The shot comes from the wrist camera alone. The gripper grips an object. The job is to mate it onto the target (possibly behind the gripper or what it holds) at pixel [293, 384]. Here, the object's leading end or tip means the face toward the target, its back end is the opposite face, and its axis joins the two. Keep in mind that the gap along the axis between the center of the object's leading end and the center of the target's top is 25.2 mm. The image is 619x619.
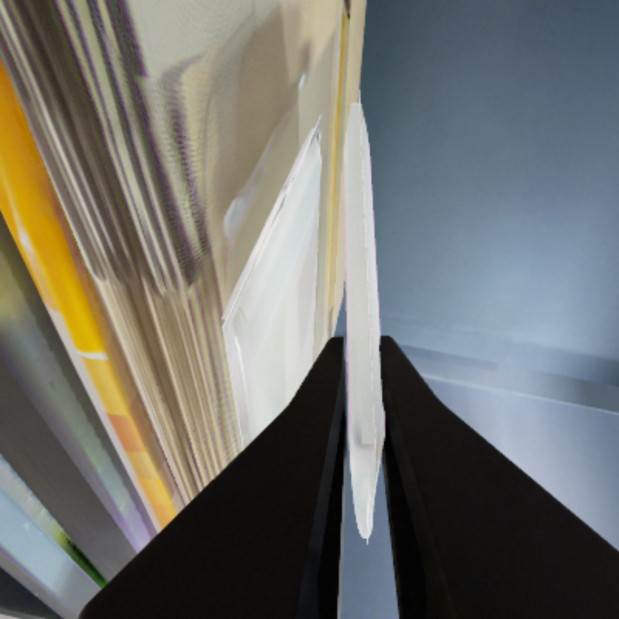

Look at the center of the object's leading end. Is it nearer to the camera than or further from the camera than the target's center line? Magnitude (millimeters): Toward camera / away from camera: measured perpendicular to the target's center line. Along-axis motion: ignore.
Hard to tell from this view: somewhere between 21 mm nearer and 0 mm. A closer look or another angle would help.
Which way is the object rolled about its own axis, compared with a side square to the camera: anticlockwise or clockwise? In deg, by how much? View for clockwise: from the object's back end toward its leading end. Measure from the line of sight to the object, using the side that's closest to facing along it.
19.2° clockwise
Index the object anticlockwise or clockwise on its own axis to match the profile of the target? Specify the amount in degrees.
12.4° clockwise
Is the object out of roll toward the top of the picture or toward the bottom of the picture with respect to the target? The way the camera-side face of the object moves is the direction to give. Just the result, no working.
Down
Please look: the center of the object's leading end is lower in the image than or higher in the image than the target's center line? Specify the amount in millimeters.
1 mm higher
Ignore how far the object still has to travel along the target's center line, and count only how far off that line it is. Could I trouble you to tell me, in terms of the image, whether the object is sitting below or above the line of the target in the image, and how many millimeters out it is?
Above, 1 mm
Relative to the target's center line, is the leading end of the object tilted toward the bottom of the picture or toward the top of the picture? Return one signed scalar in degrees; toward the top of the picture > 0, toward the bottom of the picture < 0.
-12.9
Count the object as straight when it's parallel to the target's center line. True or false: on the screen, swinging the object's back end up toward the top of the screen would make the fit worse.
True
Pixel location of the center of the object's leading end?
(350, 392)
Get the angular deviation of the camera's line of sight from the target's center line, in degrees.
82.3
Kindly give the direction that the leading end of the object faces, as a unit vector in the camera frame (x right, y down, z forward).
[-1.00, 0.03, 0.00]
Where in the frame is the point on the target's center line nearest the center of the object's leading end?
(350, 396)
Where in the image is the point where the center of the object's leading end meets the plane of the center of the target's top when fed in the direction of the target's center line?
(288, 380)
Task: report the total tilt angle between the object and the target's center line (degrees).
12.9
